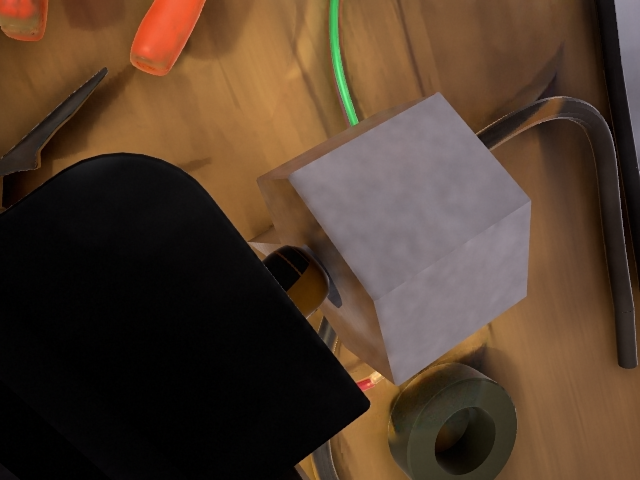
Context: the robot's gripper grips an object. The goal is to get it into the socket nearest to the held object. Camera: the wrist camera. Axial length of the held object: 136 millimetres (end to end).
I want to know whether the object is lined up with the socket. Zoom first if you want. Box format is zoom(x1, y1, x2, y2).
zoom(210, 190, 380, 360)
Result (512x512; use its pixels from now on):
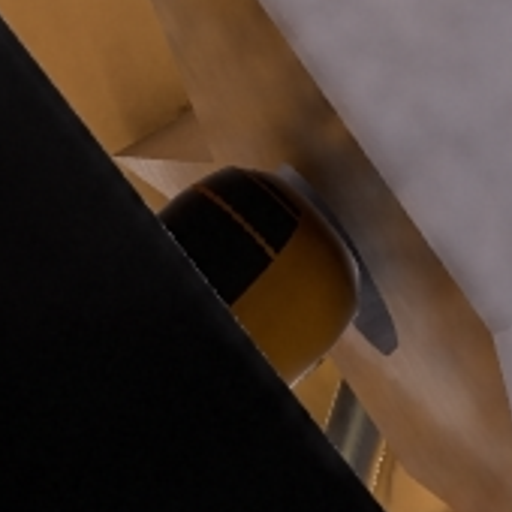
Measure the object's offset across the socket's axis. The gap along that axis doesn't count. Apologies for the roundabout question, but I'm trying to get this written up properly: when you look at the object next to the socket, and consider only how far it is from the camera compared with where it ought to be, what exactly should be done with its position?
Move it farther from the camera
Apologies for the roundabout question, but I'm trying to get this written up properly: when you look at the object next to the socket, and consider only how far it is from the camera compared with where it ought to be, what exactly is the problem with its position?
It's too close to the camera
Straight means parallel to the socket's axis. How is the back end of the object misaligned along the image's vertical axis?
Tilted down
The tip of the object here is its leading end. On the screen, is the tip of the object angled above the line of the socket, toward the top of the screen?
Yes
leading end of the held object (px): [317, 219]
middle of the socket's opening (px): [335, 260]
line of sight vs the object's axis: 78 degrees
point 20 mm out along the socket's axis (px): [105, 402]
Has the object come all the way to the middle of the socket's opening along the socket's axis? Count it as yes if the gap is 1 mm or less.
yes
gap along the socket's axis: 0.6 mm
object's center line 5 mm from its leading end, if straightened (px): [259, 254]
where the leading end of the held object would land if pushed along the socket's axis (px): [324, 215]
